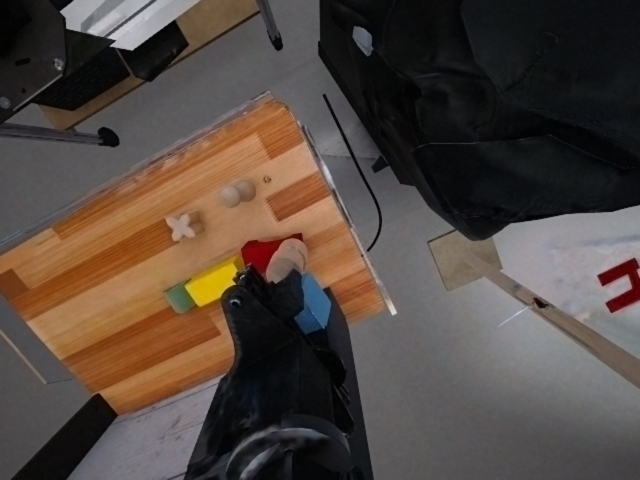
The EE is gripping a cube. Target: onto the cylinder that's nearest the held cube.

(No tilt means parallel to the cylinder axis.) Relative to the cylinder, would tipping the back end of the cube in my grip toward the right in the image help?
Yes
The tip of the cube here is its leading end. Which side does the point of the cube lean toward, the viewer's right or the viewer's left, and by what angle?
The viewer's right, 6.7°
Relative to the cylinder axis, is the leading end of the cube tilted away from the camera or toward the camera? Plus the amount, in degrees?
11.2° toward
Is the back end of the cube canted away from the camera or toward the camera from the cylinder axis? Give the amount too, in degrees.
11.2° away
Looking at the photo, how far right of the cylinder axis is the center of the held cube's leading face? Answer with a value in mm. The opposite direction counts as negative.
18.1
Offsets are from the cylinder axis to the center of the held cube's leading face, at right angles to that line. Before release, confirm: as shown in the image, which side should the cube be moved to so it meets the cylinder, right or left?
Left
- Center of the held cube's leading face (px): (303, 294)
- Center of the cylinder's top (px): (283, 274)
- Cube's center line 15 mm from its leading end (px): (298, 307)
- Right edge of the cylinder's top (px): (301, 278)
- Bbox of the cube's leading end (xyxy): [276, 270, 331, 316]
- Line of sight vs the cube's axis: 37.5°
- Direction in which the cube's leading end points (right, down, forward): [0.16, -0.41, 0.90]
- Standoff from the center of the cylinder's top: 24.2 mm
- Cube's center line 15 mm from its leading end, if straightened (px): (302, 304)
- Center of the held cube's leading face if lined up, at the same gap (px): (279, 287)
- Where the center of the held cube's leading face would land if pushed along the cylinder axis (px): (305, 280)
